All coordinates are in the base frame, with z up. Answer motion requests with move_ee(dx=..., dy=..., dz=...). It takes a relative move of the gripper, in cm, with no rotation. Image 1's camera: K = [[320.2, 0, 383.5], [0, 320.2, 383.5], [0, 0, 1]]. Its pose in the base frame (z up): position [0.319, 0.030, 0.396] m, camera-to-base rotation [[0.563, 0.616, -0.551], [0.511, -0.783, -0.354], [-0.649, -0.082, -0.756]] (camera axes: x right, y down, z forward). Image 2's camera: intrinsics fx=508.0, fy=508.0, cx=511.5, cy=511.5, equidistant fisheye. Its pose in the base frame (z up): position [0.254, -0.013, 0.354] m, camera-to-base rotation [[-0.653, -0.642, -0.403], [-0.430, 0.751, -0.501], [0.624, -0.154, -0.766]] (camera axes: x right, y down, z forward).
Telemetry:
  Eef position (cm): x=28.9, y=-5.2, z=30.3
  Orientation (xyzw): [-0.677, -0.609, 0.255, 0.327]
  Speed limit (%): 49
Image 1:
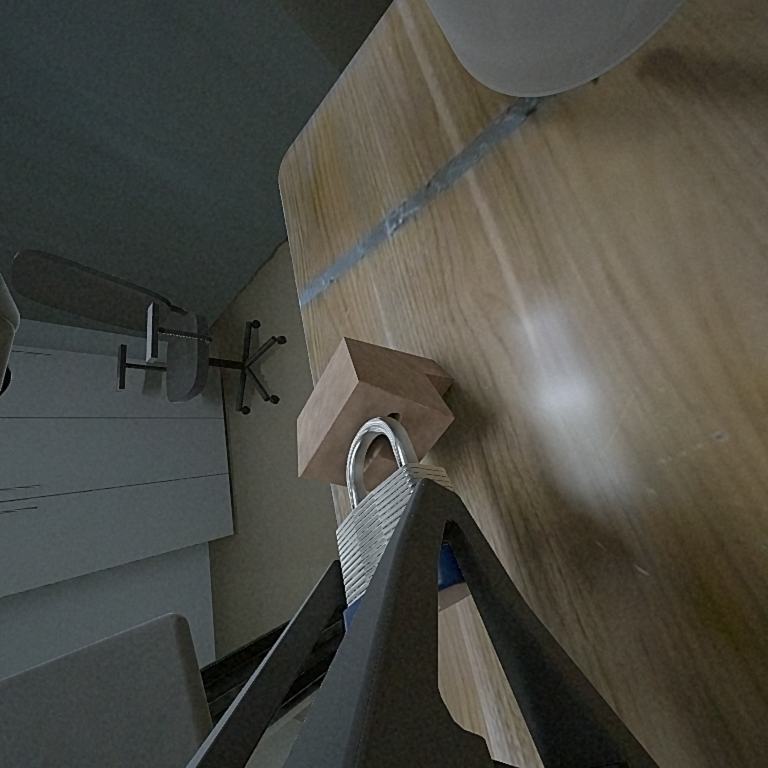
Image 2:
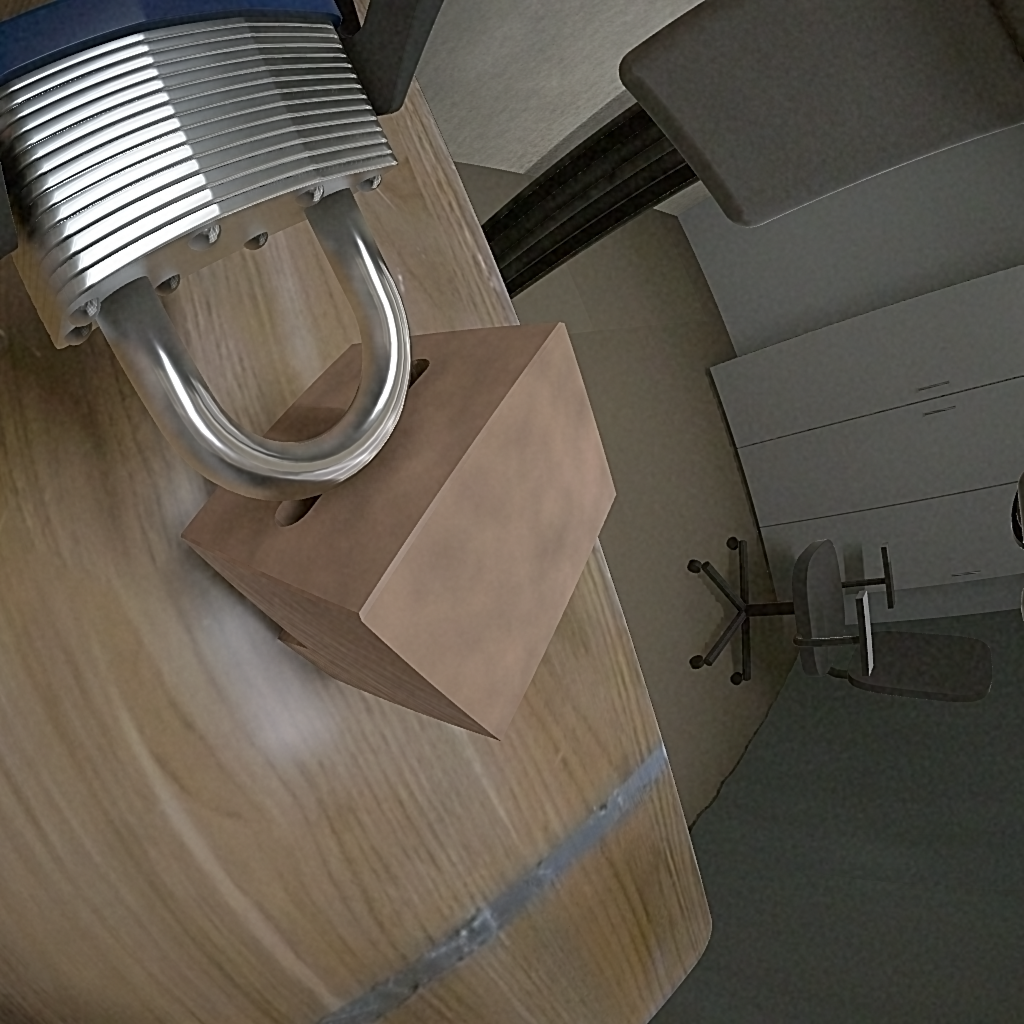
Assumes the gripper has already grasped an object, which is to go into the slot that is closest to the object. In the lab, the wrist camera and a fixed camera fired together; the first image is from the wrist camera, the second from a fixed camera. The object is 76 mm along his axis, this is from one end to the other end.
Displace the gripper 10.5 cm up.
move_ee(dx=0.0, dy=0.0, dz=10.5)
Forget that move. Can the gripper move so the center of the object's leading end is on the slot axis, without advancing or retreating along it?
move_ee(dx=0.5, dy=-1.0, dz=-1.1)
